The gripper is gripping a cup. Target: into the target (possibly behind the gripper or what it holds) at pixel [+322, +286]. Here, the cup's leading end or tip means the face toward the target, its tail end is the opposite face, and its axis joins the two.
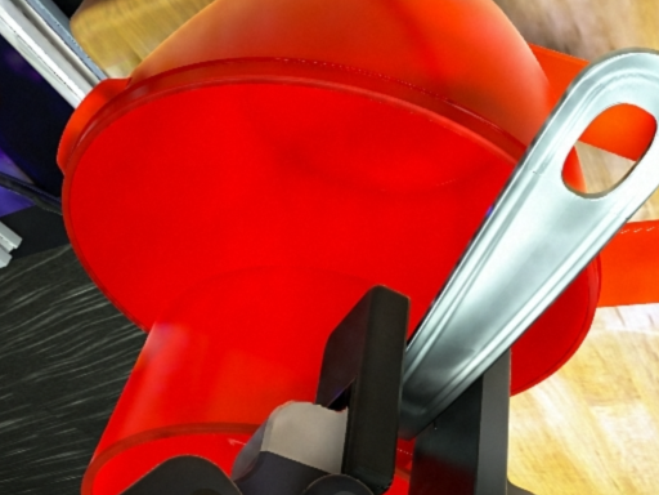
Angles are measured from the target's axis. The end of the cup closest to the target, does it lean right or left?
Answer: It leans left.
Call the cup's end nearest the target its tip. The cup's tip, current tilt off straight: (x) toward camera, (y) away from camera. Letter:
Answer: y
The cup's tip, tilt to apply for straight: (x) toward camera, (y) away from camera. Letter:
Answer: x
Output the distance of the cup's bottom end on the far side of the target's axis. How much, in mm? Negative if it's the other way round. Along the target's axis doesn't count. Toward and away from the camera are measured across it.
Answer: 16.7
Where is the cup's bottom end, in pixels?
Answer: [314, 376]
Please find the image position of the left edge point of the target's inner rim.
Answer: [69, 220]
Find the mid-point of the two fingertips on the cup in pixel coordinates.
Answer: [416, 342]
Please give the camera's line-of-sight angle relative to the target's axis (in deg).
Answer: 56.1°
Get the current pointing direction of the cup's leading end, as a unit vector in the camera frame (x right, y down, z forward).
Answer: [0.12, -0.67, 0.73]
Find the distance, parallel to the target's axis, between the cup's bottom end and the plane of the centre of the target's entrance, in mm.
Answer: 16.6 mm
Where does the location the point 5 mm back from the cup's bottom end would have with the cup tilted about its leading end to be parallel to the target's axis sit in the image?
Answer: [310, 393]
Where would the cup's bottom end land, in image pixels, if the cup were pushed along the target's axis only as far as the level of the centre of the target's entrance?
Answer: [328, 323]
